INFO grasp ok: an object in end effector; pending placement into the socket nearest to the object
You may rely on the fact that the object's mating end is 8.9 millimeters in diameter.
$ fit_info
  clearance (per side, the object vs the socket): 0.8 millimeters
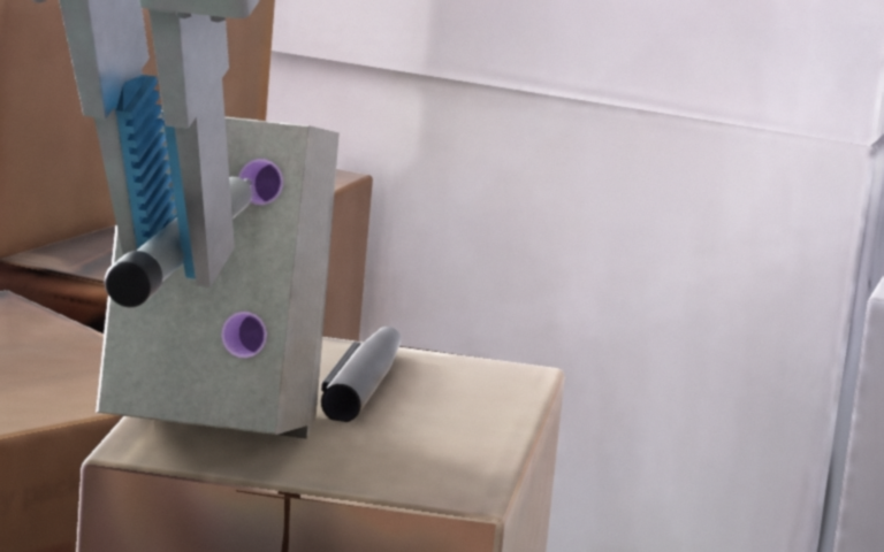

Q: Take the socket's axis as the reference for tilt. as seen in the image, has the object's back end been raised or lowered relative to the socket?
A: it's been lowered.

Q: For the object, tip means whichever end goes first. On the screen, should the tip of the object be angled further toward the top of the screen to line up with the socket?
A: No

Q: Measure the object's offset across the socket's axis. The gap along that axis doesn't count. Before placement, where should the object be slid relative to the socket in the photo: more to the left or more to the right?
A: It should be slid more to the right.

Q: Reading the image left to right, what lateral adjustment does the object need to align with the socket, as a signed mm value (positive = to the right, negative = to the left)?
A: +3 mm

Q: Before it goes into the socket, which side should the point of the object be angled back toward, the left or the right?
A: It should be angled back toward the left.
